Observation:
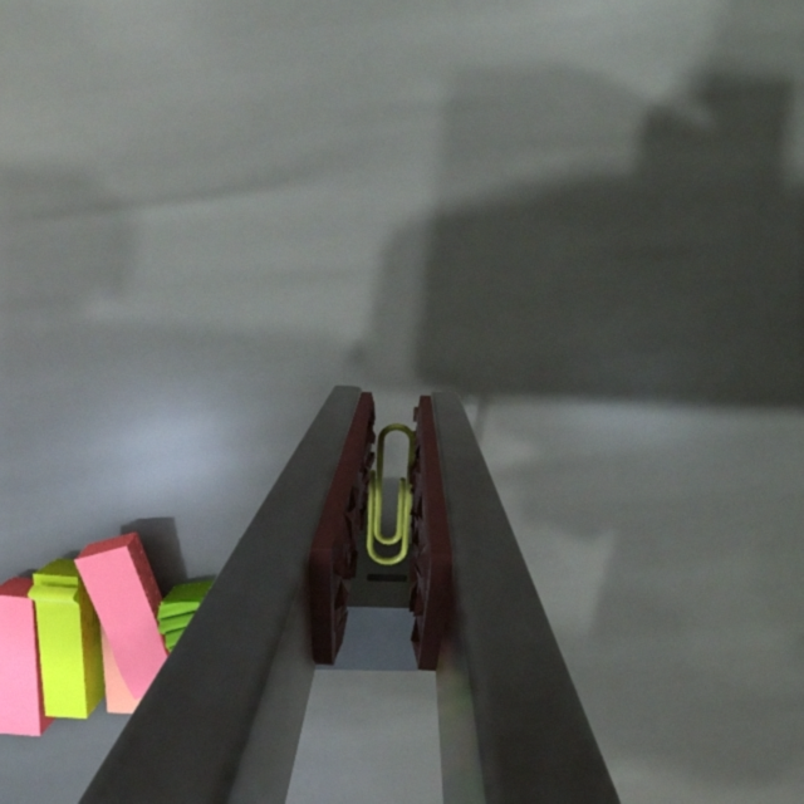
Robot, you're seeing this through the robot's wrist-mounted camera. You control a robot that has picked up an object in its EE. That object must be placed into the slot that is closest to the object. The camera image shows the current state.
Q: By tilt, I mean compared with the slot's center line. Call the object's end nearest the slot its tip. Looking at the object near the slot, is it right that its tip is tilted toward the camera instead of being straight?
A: Yes

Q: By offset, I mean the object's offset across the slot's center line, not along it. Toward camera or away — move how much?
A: 2 mm away from the camera.

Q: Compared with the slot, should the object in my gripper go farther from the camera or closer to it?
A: It should go farther from the camera.
